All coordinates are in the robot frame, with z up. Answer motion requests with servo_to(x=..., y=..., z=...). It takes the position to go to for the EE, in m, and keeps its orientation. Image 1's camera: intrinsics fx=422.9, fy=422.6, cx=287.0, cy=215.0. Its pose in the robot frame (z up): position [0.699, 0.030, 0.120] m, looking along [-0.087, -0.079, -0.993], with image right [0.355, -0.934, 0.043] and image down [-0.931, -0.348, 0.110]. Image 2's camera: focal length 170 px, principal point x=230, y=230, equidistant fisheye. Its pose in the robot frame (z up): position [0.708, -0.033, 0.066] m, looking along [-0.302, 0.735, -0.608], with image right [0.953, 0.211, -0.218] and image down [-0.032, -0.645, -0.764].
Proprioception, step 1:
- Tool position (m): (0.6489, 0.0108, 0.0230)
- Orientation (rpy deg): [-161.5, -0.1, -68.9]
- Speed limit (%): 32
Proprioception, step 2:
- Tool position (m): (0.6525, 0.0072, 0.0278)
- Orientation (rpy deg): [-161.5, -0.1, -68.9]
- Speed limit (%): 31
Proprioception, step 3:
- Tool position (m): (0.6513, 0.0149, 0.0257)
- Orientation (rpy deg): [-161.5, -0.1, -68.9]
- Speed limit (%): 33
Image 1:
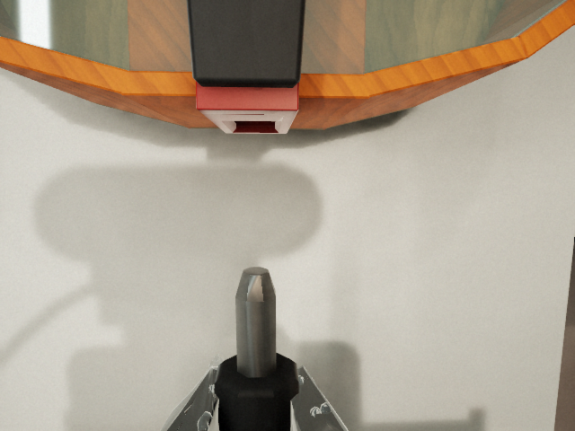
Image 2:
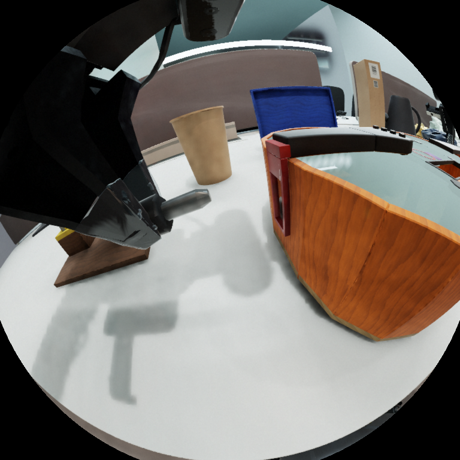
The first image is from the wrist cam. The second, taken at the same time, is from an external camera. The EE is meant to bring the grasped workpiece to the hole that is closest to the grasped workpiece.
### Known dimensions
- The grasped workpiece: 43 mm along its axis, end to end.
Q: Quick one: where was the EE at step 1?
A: (0.6489, 0.0108, 0.0230)

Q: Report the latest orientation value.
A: [-161.5, -0.1, -68.9]

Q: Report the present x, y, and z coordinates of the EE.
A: (0.6513, 0.0149, 0.0257)

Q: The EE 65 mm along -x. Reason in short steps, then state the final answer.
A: Now at (0.6513, 0.0149, 0.0257)
Move by (-0.0650, 0.0000, 0.0000)
x: 0.6513 - 0.0650 = 0.5863
y: 0.0149 + 0.0000 = 0.0149
z: 0.0257 + 0.0000 = 0.0257
Final answer: servo_to(x=0.5863, y=0.0149, z=0.0257)
